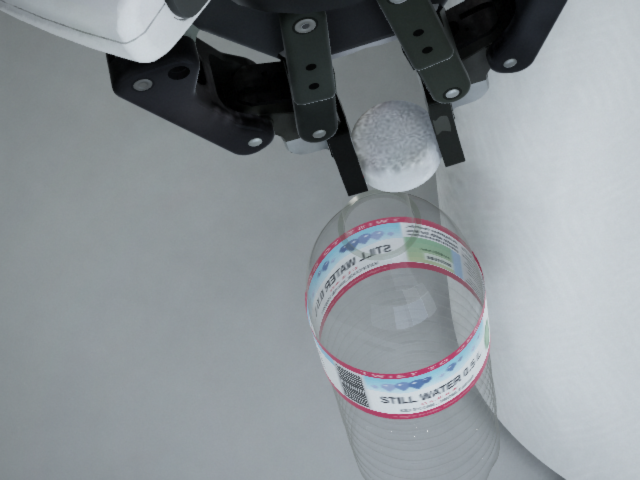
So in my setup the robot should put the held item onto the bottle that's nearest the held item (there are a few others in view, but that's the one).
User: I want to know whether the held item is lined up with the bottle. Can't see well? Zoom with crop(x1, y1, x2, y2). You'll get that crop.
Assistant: crop(300, 70, 500, 270)
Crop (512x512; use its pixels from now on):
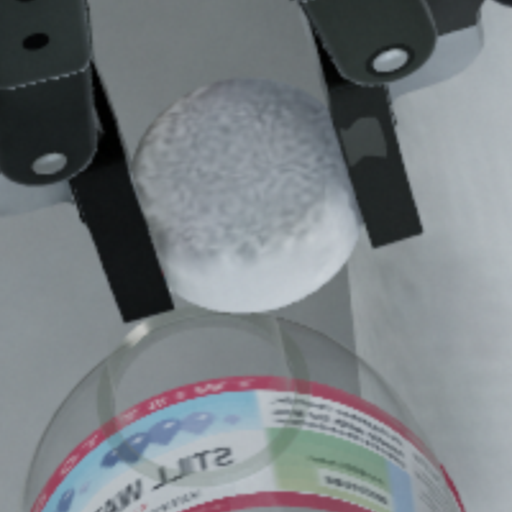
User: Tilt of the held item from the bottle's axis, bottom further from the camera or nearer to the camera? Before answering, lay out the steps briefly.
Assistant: If it were straight, the held item would be seen about 35° from end-on
It's seen about 32° from end-on
Its rear end leans 35 - 32 = 3° nearer to the camera, so its bottom points further from the camera
Answer: Further
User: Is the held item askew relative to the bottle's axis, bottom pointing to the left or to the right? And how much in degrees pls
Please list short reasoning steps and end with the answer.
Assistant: Bottom at (252, 215)
10 mm back along its center line: (239, 174)
If it were straight, that would be at (243, 169)
The difference has a component of 5.1 px to the left
At about 8.19 px/mm, that's 5.1 / 8.19 = 0.6 mm
Its rear end leans asin(0.6 / 10) = 3° that way, so its bottom points to the right
Answer: Right, 3°
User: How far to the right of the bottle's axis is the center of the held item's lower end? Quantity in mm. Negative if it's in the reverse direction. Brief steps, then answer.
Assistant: Bottom at (252, 215), bottle at (193, 349)
Gap along the axis ≈ 14.6 mm
Pushed straight on, it lands at (264, 281)
Its miss has a component of 82.2 px to the right
Scale that way ≈ 7.87 px/mm
Offset = 82.2 / 7.87 = 10.4 mm
Answer: +10.4
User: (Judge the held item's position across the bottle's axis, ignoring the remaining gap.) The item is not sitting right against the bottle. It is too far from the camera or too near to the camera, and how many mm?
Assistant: Too far from the camera, by 8.1 mm.
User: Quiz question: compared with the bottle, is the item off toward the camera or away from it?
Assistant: Away from it
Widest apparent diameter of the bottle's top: 177 px
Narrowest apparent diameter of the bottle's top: 146 px
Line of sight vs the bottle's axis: 34°
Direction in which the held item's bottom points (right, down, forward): [0.20, 0.46, 0.87]
